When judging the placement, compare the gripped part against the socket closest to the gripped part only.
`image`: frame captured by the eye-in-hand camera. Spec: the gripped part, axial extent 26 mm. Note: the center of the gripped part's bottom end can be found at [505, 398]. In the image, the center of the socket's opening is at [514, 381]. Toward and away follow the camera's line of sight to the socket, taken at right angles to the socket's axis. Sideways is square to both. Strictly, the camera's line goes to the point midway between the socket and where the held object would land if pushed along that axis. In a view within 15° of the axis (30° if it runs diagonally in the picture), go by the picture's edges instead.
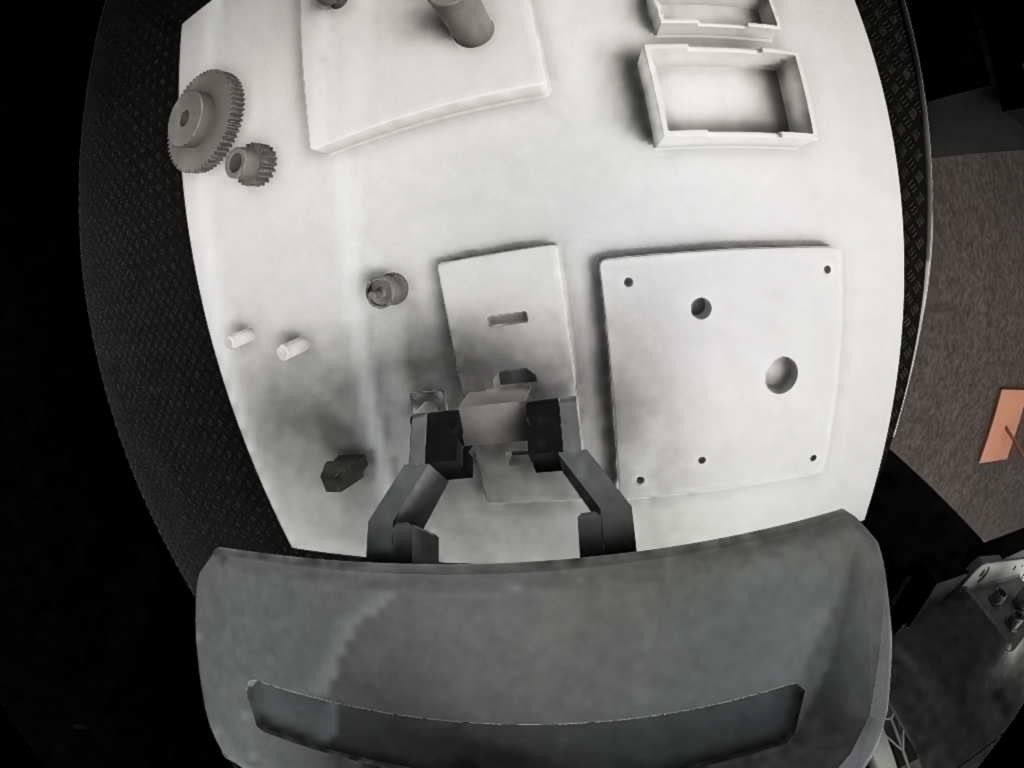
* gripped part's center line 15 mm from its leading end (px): [499, 412]
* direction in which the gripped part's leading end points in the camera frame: [0.11, -0.26, 0.96]
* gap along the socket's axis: 31 mm
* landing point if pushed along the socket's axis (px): [518, 371]
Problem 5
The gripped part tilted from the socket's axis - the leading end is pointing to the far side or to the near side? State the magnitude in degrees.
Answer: 6 degrees to the far side
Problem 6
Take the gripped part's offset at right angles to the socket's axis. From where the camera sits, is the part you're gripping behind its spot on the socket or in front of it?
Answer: In front
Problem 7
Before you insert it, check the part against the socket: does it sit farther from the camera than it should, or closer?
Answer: Closer
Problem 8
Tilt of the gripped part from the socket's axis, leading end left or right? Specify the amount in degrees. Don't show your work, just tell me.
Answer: 1 degree left
